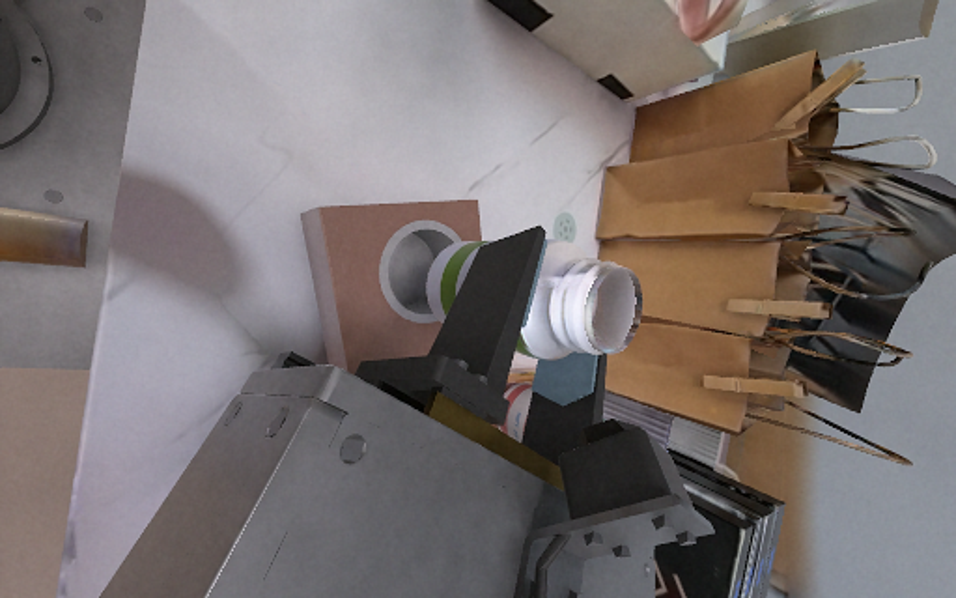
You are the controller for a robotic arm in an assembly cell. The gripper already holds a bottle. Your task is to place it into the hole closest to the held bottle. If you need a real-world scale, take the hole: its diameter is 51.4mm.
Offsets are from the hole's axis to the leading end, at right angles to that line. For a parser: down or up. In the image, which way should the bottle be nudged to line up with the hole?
up

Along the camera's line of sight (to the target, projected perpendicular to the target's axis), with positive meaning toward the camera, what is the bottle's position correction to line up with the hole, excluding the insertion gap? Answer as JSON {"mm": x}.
{"mm": 8.5}

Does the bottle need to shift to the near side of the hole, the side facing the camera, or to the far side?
near

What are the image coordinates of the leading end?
(462, 285)

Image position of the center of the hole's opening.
(428, 272)

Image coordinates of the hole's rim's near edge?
(388, 266)

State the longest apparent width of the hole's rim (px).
86

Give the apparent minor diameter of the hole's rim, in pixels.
75

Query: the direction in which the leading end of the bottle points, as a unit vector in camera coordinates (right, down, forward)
[-0.59, -0.12, 0.80]

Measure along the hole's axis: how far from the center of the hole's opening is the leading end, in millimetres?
25.5 mm

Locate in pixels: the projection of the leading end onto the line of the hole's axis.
(451, 275)

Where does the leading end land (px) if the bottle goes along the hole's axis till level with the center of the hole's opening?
(439, 282)
